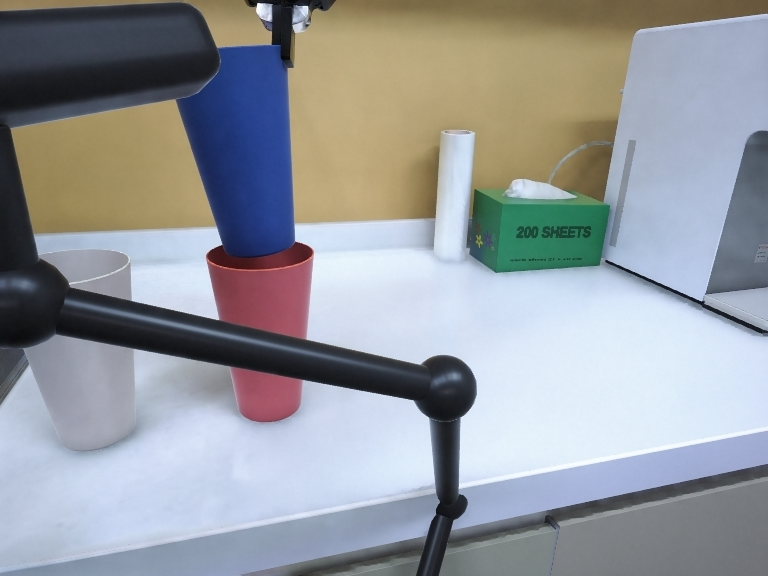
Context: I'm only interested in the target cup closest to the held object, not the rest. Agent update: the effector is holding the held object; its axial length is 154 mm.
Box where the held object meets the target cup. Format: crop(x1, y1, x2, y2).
crop(80, 20, 400, 340)
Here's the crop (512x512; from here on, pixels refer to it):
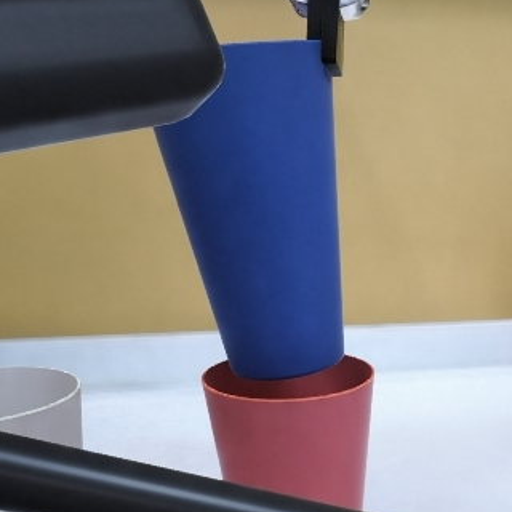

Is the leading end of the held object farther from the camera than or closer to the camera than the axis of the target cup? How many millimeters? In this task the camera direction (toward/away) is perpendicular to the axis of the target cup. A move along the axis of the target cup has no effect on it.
Can't tell exactly from this view: probably between 6.0 mm closer and 7.0 mm farther. A closer look or another angle would help.

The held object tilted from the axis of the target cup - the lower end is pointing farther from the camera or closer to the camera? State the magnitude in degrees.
farther, 0.4 deg

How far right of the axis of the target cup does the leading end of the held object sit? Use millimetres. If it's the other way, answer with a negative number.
0.0

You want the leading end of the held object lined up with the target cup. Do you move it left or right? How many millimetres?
0.0 mm

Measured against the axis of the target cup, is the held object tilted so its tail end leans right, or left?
left

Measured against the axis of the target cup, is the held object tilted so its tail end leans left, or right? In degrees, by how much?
left, 6.3 deg

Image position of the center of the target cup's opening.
(289, 373)

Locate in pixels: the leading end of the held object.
(289, 363)

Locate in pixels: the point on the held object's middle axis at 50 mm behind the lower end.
(272, 270)

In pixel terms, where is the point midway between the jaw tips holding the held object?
(325, 65)

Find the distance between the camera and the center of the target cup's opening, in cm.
46.1 cm

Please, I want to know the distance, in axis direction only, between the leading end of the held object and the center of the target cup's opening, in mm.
5.8 mm

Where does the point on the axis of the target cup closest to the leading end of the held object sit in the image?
(289, 363)

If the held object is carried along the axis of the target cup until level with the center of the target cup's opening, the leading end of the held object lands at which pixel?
(289, 373)
